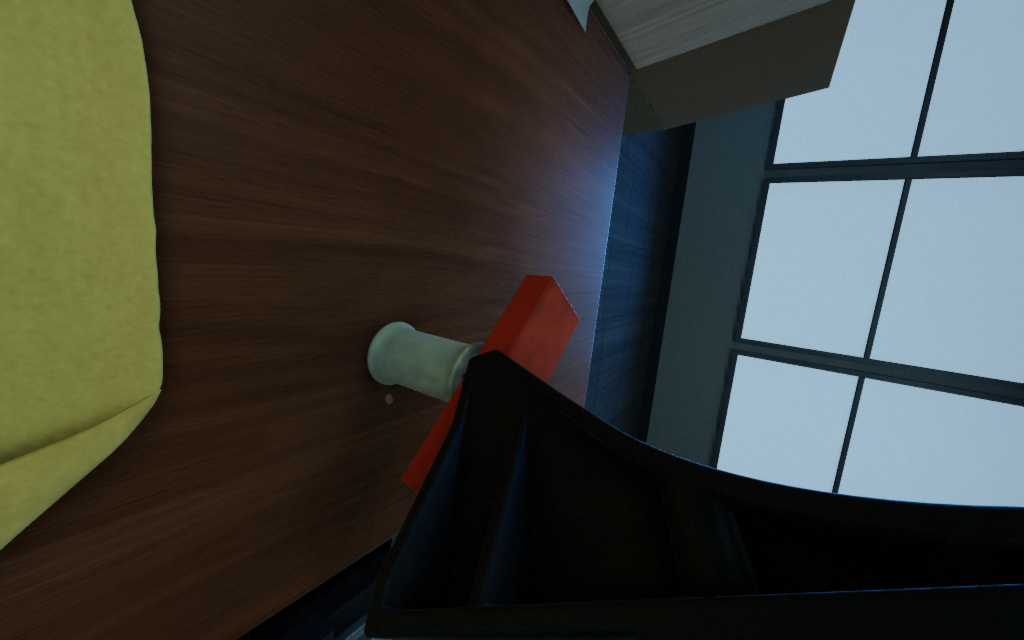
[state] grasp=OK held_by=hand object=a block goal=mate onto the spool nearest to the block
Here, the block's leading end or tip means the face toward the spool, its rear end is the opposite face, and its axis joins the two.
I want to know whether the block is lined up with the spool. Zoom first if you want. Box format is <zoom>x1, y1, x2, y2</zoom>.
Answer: <zoom>290, 260, 670, 640</zoom>
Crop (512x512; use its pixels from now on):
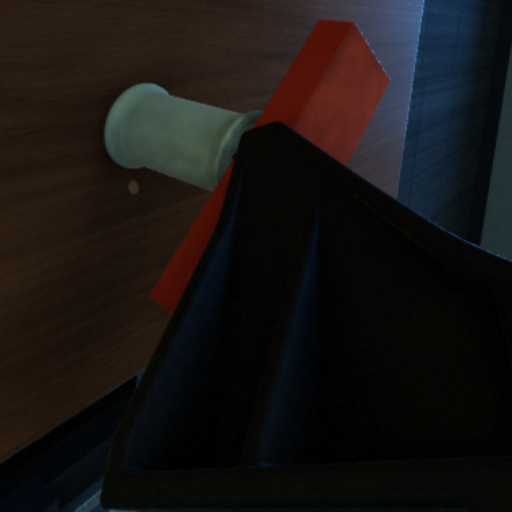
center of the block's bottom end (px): (270,166)
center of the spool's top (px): (252,160)
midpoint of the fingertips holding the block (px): (290,154)
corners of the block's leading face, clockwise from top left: (318,18), (357,74), (217,329), (147,295)
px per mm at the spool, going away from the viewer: 2.0
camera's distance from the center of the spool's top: 15.4 cm
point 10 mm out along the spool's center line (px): (279,168)
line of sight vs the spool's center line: 55°
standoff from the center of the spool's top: 7.0 mm
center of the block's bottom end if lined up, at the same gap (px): (271,166)
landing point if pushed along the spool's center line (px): (251,160)

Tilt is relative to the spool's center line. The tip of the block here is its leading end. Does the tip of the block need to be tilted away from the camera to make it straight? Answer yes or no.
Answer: no

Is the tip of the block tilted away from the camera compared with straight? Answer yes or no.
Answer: yes
